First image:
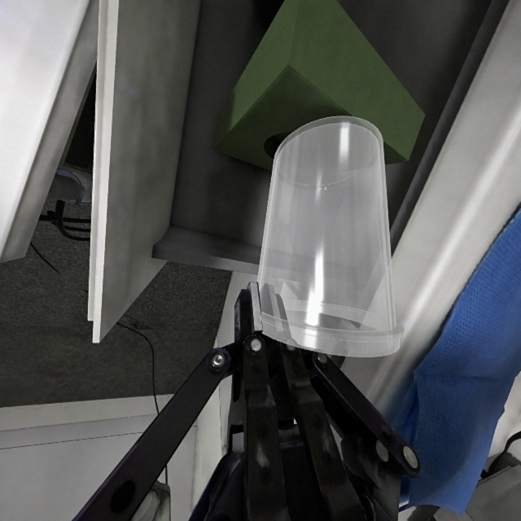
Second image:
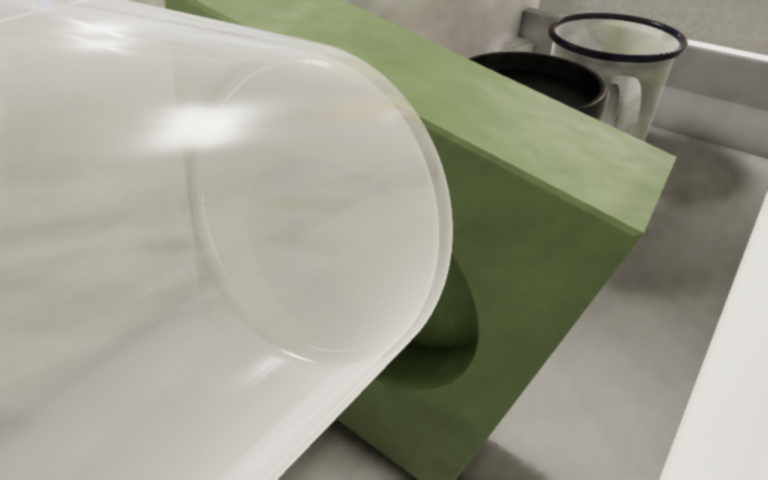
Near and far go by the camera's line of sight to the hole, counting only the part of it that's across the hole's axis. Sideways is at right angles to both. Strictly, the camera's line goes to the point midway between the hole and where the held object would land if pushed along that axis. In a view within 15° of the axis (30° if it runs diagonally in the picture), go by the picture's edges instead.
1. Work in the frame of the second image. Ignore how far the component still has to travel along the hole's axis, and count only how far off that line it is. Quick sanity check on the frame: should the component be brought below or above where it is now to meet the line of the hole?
Below
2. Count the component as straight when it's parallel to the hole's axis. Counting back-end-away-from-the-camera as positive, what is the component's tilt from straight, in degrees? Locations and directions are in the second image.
-16.4 degrees
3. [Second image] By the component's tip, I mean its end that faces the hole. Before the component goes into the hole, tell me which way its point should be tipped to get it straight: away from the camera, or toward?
Toward
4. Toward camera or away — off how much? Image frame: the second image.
28.1 mm toward the camera.
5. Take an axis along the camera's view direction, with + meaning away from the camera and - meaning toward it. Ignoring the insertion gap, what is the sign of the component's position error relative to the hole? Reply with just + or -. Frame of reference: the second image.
-
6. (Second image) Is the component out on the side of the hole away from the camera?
No
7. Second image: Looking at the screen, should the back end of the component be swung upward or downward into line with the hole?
downward
